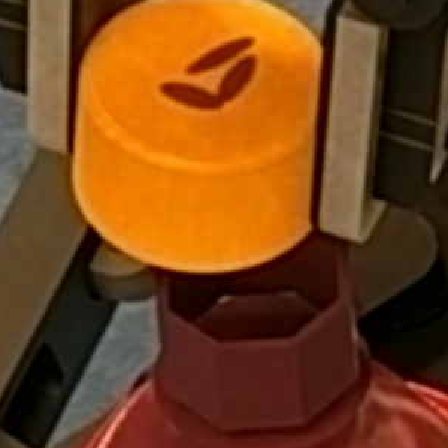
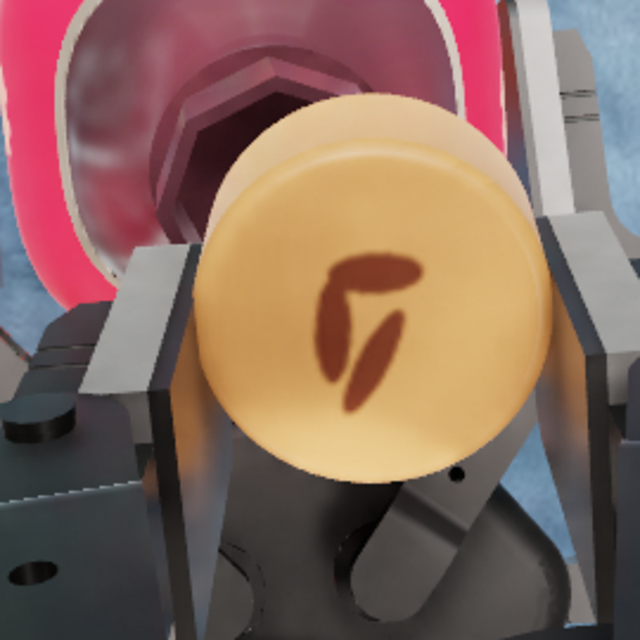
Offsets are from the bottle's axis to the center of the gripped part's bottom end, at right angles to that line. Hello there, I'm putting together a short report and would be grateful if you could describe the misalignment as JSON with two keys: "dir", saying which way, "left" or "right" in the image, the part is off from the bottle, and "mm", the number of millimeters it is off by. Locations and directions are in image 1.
{"dir": "left", "mm": 5.0}

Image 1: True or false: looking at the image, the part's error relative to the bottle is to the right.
False

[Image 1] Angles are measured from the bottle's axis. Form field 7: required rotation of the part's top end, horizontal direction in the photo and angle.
Left, 6.7°

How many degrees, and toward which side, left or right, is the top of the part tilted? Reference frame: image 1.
6.7 degrees, right

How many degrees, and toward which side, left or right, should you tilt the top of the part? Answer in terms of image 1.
6.7 degrees, left

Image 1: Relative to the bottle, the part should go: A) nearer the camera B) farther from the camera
A

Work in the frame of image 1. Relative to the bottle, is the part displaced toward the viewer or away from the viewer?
Away from the viewer
